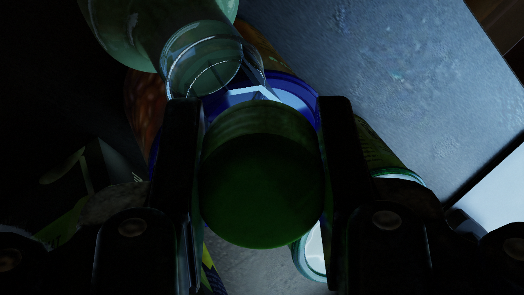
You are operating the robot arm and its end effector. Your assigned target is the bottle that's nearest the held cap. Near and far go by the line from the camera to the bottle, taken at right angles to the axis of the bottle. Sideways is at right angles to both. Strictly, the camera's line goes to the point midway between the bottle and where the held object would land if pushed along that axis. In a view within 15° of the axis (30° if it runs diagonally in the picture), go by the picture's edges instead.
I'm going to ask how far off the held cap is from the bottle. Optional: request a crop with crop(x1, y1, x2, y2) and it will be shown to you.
crop(160, 10, 400, 250)
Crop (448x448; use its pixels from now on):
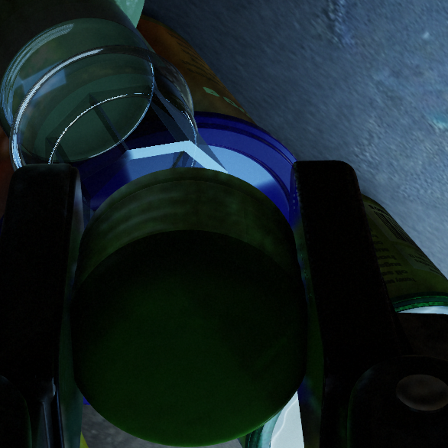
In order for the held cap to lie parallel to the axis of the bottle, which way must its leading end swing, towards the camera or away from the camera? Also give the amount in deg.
23.8 degrees towards
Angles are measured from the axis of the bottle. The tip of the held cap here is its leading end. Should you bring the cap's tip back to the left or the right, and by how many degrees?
The left, 13.1°
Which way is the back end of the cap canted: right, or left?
It's canted left.
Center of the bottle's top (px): (153,211)
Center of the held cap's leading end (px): (188,270)
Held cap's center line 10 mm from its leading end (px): (188,310)
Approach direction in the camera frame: [-0.38, -0.59, 0.71]
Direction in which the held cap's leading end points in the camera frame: [0.00, -0.42, 0.91]
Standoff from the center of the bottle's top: 12 mm
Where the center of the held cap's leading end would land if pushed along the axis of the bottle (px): (151,212)
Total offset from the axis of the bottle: 0 mm
